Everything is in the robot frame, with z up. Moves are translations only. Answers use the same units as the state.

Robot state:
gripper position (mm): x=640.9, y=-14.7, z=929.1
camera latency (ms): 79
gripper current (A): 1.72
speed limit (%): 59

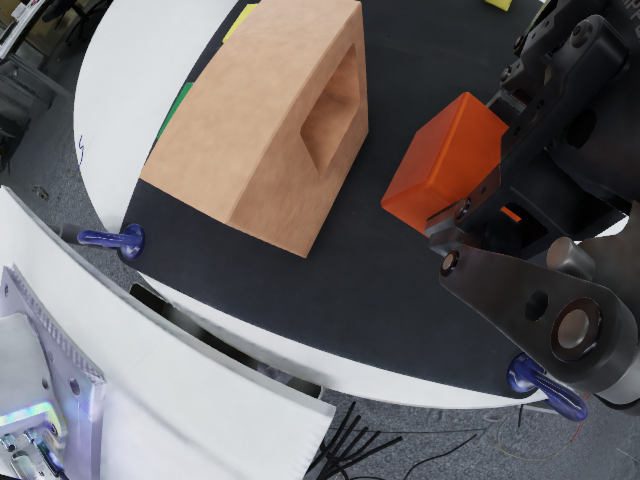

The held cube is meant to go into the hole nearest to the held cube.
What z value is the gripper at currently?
929.1
